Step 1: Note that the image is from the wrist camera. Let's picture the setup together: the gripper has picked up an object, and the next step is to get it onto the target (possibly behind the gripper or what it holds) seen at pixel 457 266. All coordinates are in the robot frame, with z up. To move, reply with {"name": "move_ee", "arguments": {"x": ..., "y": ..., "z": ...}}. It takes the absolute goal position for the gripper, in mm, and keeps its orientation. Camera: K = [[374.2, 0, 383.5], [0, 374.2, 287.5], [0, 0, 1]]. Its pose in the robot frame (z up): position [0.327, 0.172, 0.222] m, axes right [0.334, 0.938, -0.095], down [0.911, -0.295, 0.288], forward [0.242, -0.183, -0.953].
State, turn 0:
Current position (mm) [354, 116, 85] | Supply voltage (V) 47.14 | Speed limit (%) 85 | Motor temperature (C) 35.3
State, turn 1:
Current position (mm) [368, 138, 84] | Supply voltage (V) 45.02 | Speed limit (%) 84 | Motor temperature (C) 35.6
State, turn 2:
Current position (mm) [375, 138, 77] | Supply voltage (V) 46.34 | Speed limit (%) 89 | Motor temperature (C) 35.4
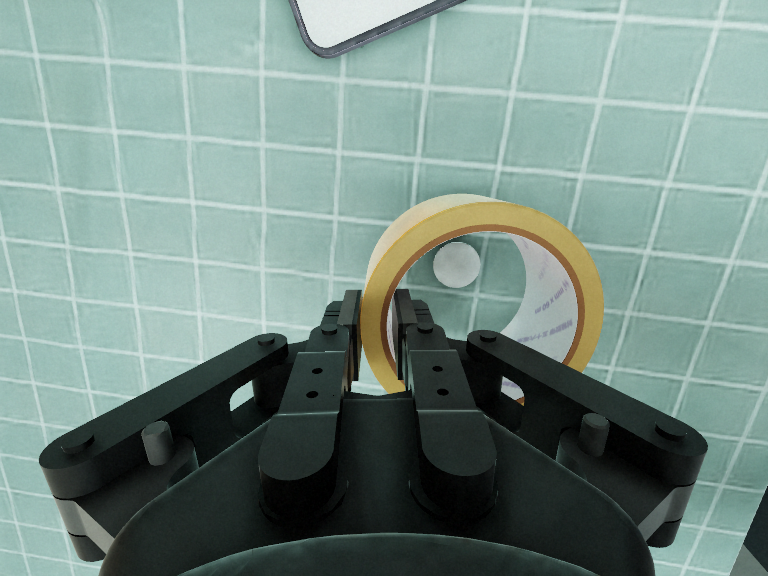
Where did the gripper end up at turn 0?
[354, 116, 85]
